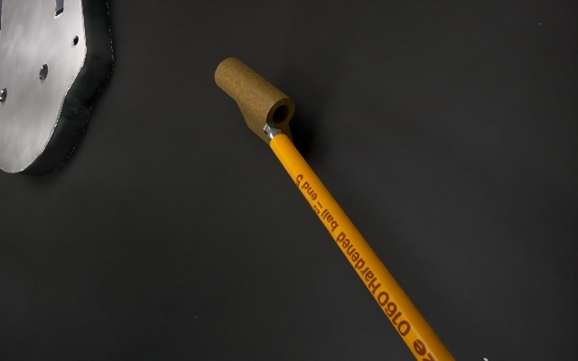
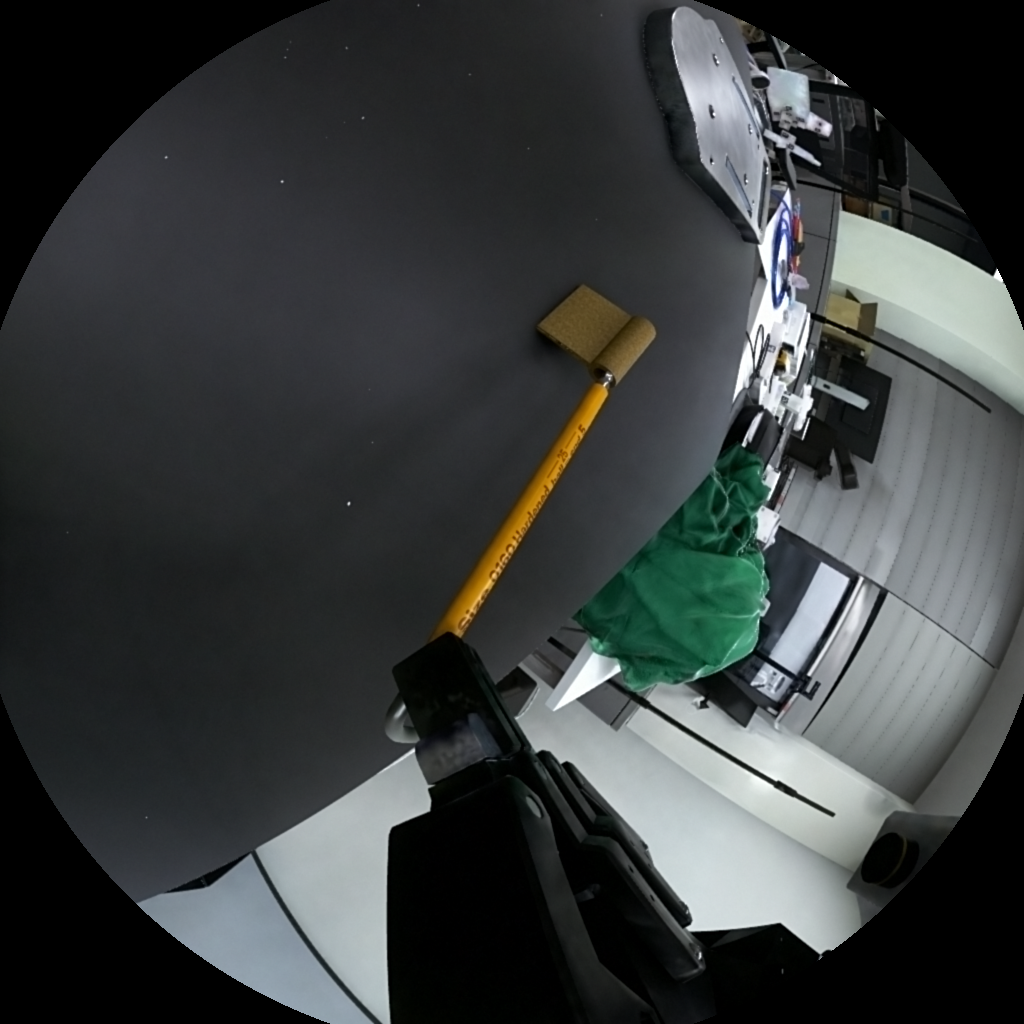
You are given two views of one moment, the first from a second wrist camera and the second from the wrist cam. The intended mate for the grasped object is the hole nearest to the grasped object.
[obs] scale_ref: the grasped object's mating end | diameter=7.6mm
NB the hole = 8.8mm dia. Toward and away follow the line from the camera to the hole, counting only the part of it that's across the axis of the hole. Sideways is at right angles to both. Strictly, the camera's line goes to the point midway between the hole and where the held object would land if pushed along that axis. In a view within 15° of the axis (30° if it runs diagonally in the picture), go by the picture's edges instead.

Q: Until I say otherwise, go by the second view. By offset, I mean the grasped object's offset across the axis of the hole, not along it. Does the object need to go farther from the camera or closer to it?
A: Farther from the camera, by 8.8 mm.

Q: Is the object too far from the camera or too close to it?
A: Too close to the camera, by 8.8 mm.

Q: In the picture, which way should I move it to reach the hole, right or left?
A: left

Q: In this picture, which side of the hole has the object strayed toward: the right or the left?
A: It has strayed toward the right.

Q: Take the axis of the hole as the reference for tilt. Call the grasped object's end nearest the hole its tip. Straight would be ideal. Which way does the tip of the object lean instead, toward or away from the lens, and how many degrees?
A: Away from the lens, 13°

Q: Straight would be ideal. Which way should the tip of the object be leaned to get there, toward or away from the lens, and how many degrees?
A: Toward the lens, 13°

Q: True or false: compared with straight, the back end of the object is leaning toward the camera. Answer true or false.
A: true

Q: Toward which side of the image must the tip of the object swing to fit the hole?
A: Right

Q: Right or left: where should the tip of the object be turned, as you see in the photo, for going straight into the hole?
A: right

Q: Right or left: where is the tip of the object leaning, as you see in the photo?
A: left
